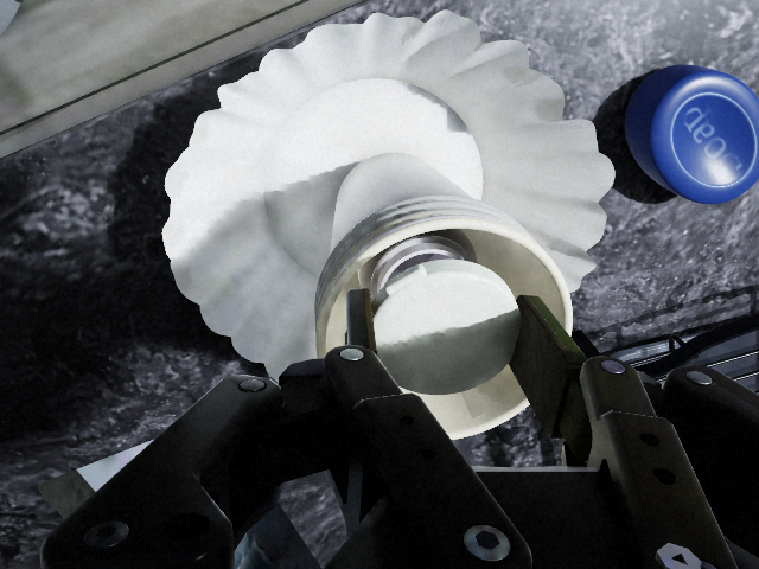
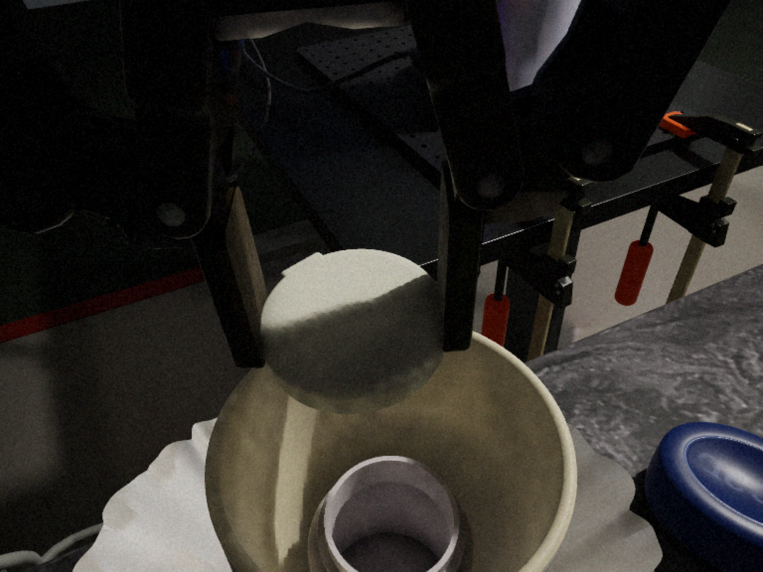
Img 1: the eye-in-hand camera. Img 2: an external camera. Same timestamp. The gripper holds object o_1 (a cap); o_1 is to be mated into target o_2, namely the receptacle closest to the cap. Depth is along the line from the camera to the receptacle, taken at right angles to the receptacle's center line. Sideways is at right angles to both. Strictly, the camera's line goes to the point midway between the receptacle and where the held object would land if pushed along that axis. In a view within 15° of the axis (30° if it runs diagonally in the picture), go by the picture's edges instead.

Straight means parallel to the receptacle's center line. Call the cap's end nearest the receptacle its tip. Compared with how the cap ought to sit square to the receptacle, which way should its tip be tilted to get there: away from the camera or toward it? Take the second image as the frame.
Toward it
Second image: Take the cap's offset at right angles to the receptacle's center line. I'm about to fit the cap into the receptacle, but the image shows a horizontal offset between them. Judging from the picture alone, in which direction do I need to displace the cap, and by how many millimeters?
Right, 6.5 mm.
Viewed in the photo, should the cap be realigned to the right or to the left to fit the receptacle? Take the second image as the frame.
Right
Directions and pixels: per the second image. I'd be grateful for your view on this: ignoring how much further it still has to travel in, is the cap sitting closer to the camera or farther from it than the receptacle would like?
farther
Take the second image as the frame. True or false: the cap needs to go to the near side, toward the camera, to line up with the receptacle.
True
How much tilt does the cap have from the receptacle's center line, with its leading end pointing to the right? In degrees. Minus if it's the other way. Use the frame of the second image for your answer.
2.7
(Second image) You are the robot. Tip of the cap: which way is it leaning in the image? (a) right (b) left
a
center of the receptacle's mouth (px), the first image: (447, 341)
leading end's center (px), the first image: (441, 322)
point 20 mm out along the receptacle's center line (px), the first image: (461, 376)
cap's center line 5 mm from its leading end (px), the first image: (444, 333)
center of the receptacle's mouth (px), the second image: (389, 438)
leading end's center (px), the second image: (355, 334)
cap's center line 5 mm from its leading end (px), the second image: (353, 321)
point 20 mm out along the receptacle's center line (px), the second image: (387, 383)
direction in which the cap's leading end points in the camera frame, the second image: [0.07, 0.67, 0.74]
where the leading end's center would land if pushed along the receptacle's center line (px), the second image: (359, 382)
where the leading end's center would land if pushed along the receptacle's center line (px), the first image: (430, 294)
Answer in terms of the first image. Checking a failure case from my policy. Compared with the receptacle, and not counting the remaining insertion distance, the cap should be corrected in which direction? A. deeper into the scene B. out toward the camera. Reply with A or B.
A
